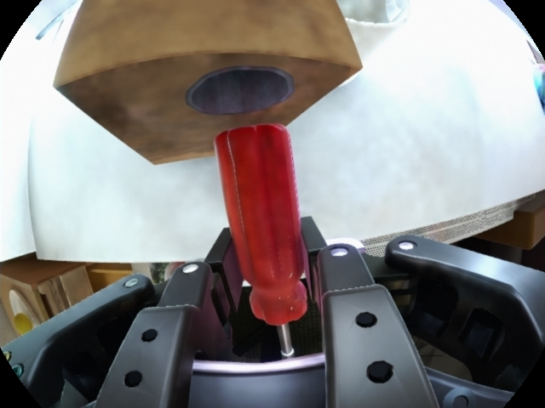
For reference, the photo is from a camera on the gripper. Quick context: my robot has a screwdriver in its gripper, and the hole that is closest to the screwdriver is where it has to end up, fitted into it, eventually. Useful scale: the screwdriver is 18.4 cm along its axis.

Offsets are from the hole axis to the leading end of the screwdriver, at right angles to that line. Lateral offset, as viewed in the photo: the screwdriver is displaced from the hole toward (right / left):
Right
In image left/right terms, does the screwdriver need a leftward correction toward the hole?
Yes
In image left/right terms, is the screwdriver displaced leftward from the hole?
No
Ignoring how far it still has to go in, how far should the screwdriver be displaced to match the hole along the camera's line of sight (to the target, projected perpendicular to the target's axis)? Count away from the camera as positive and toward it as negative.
-14.2 mm
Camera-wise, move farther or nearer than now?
Nearer
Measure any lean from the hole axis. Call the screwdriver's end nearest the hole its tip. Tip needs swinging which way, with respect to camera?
Away from the camera.
